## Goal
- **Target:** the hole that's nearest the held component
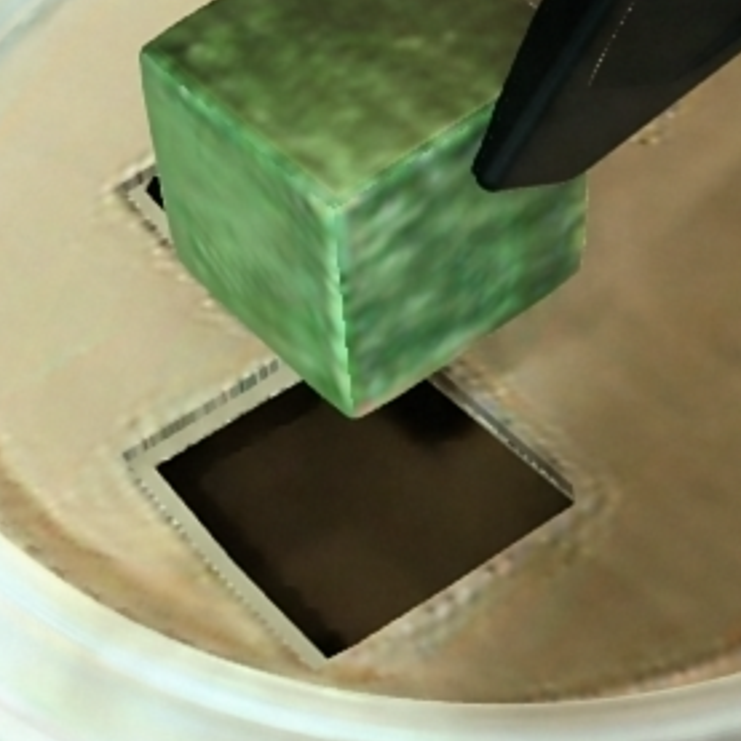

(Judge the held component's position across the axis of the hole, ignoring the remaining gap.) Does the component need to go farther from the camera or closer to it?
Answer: Closer to the camera, by 8.6 mm.
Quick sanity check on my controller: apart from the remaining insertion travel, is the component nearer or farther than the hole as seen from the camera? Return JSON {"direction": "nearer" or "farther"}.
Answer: {"direction": "farther"}
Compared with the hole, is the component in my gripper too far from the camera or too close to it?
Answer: It's too far from the camera.
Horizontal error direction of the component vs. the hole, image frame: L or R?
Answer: R
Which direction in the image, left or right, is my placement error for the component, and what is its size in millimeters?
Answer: Right, 5.6 mm
